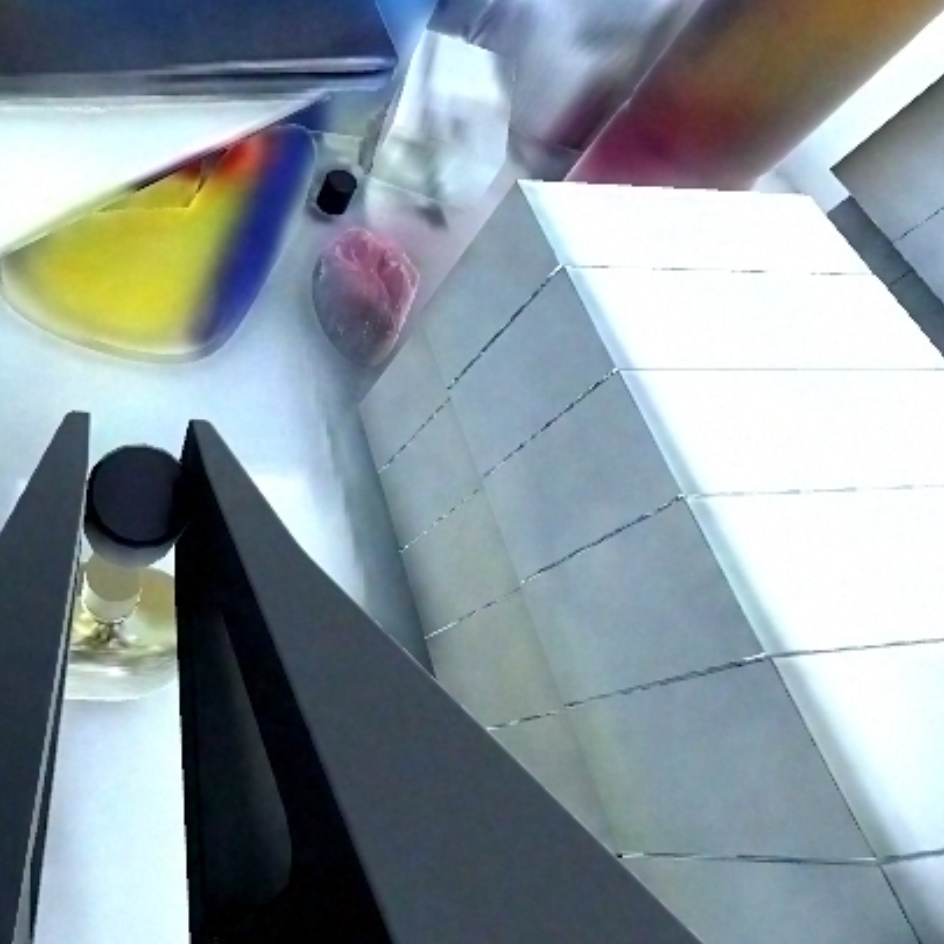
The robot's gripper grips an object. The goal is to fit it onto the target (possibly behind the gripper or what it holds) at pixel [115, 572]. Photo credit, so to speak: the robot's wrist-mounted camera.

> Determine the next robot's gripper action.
Swing the object's top 8 degrees further from the camera, pivoting on its lower end. Shift the object 1.8 mm further from the camera. Then push it straight on.
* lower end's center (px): [131, 519]
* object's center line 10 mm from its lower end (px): [138, 501]
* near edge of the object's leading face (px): [119, 567]
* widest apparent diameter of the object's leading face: 99 px
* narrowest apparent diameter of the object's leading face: 94 px
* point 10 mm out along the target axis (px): [120, 553]
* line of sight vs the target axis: 20 degrees
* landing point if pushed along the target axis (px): [115, 581]
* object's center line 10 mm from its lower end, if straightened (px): [138, 491]
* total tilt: 9 degrees
